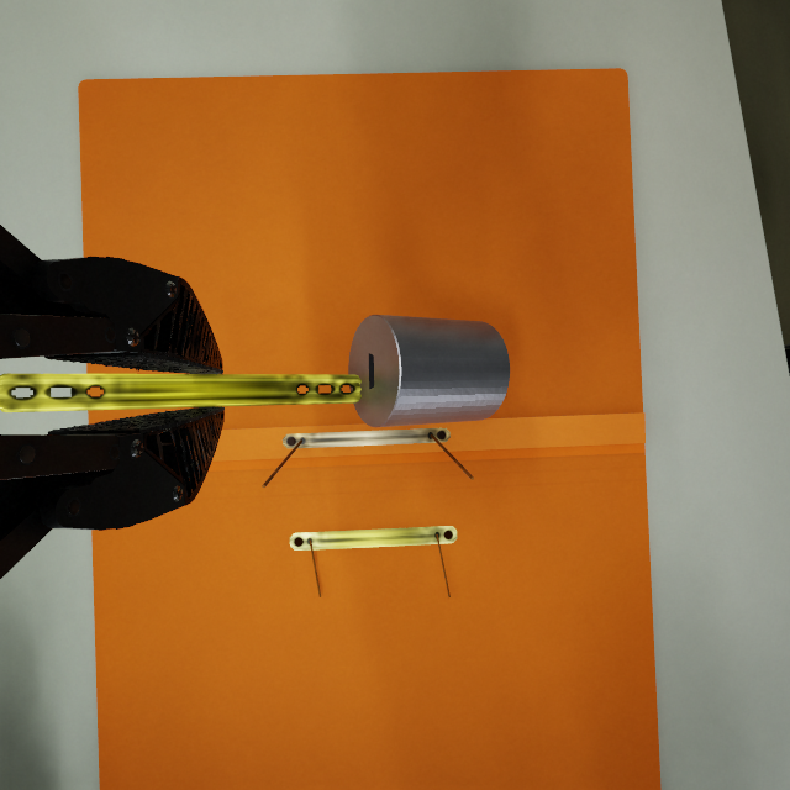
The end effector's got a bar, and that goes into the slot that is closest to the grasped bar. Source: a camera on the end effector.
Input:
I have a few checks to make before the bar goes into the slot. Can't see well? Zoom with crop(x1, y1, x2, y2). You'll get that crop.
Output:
crop(270, 300, 410, 440)
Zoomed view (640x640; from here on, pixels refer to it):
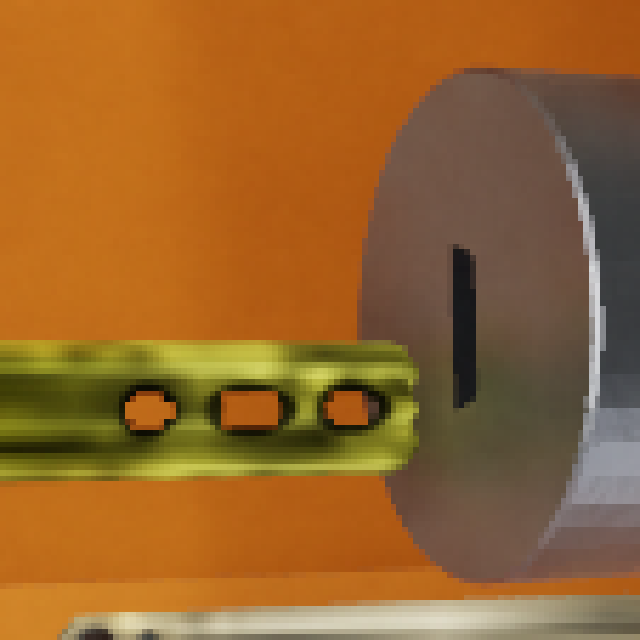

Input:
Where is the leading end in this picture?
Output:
[415, 407]

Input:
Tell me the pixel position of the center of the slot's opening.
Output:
[464, 327]

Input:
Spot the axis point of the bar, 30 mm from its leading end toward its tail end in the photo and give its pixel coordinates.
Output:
[133, 411]

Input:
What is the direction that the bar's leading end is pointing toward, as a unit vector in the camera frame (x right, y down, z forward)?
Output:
[0.88, -0.02, 0.48]

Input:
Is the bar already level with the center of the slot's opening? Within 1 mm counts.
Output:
yes

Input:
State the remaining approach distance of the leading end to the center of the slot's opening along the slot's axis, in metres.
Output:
0.0006 m

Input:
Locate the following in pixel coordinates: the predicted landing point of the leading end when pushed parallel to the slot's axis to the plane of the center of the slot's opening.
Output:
[420, 407]

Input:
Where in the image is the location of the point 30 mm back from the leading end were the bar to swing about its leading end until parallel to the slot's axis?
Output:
[136, 414]

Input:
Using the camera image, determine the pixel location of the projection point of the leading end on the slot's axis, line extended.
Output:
[458, 327]

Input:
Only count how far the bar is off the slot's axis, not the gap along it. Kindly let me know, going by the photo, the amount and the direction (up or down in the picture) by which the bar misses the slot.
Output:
Down, 8.1 mm

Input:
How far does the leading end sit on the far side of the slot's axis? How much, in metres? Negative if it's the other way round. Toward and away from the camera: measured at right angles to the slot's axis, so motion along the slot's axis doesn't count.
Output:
+0.0101

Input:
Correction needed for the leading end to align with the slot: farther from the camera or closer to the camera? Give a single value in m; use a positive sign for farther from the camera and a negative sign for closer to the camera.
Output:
-0.0101
